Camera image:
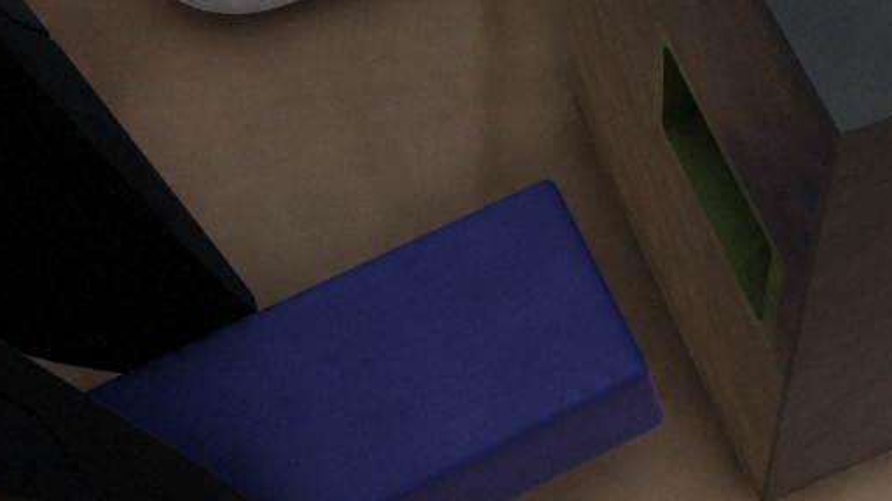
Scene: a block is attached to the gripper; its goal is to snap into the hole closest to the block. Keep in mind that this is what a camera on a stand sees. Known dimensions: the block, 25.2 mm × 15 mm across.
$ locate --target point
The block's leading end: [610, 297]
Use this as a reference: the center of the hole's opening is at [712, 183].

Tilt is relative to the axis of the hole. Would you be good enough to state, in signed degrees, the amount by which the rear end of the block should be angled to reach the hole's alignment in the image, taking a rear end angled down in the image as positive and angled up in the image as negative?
-6°

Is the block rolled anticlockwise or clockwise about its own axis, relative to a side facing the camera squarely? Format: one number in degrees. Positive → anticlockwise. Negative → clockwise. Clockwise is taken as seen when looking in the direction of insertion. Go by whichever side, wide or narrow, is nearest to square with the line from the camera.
+27

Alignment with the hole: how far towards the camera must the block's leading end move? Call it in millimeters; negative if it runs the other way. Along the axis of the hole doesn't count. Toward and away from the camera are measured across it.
+9.5

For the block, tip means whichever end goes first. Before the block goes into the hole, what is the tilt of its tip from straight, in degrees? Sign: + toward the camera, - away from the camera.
+6°

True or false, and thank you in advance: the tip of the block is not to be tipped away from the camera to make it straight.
False

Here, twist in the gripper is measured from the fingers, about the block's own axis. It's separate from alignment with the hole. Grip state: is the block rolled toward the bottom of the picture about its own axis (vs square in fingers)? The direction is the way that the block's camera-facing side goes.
Yes

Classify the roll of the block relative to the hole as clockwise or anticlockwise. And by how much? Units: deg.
Anticlockwise, 3 degrees
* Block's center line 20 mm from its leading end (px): [431, 384]
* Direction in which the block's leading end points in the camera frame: [0.89, -0.42, 0.20]
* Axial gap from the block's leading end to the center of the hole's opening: 12.2 mm
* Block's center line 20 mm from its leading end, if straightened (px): [424, 367]
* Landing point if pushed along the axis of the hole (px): [716, 258]
